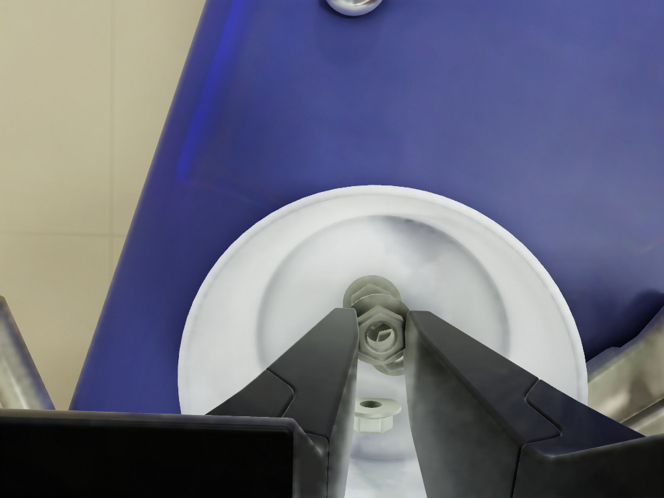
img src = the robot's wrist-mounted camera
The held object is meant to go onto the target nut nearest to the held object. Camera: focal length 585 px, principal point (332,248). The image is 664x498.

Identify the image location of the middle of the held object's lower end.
(378,328)

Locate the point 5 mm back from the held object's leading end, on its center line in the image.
(380,336)

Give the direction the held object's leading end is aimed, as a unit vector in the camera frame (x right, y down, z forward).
[0.00, -0.15, 0.99]

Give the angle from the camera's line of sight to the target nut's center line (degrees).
8

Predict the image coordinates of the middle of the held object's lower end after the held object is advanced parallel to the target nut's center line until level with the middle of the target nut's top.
(380,312)

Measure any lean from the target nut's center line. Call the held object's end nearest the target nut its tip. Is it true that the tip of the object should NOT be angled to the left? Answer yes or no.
yes

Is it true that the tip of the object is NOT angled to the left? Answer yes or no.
no

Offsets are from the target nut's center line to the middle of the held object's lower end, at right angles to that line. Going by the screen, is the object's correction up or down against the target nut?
The correction is up on the screen.

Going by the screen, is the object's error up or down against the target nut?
The error is down on the screen.

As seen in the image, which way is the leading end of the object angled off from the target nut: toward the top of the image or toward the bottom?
top

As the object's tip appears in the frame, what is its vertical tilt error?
Tip tilted up
